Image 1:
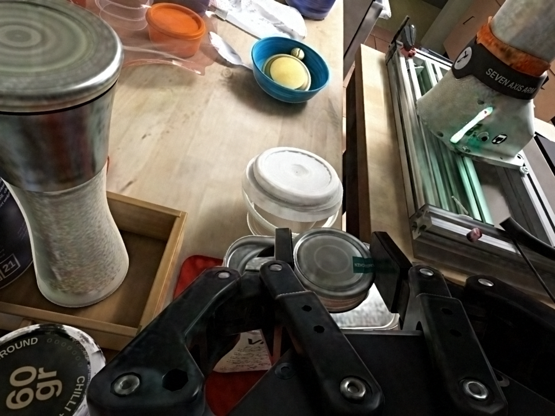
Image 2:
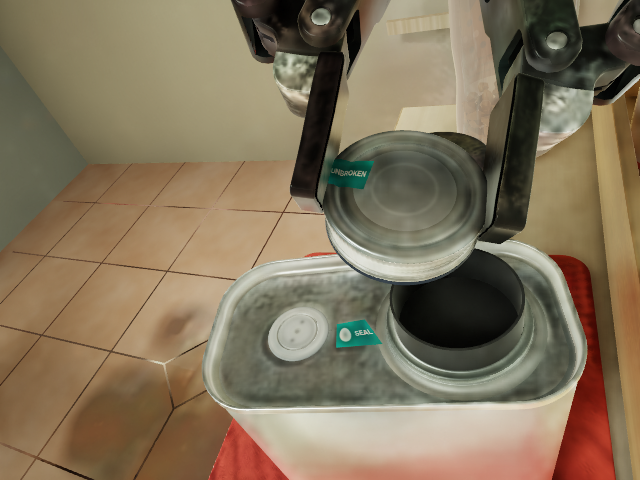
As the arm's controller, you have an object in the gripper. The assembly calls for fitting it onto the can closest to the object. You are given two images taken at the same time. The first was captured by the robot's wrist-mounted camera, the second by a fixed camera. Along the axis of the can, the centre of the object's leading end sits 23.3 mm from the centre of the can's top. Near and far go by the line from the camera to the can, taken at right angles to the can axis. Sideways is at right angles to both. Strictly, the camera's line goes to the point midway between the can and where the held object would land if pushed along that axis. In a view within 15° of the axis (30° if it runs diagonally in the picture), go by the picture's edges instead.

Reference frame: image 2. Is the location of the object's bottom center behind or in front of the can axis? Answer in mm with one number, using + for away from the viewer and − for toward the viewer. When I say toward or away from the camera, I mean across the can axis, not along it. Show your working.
Image 2: bottom at x=400, y=217, can at x=454, y=293
Image 1: bottom at x=326, y=274, can at x=286, y=274
Let g be the gap along the axis, d the offset away from image 2's camera, and s the offset to the right in image 2
s ≈ -11.8 mm
In image 2 it looks 22.3 mm out along the axis: 0.61 g + 0.79 d + 0.05 s = 22.3
In image 1 it looks 12.8 mm out along the axis: 0.53 g - 0.6 d - 0.6 s = 12.8
Solving: g = 23.3 mm, d = 11.0 mm
Final answer: 11.0
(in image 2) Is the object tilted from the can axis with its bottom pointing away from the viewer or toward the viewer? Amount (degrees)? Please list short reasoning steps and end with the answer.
If it were straight, the object would be seen about 47° from end-on
It's seen about 35° from end-on
Its rear end leans 47 - 35 = 12° toward the viewer, so its bottom points away from the viewer
Final answer: away, 12°
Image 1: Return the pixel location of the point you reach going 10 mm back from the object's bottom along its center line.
x=330, y=262
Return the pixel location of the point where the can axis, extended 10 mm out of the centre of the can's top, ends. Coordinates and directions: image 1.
x=292, y=266
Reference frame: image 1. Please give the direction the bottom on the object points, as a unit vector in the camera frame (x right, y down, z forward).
[-0.10, 0.73, 0.67]
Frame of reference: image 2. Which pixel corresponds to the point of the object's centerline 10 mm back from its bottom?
x=403, y=195
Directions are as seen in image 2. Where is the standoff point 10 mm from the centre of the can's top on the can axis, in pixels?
x=452, y=271
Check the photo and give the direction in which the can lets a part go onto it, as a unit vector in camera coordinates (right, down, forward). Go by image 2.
[0.25, 0.69, 0.68]
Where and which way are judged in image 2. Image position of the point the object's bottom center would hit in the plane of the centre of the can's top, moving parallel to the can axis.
x=410, y=270
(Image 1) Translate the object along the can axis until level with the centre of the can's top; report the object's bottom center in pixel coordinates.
x=308, y=292
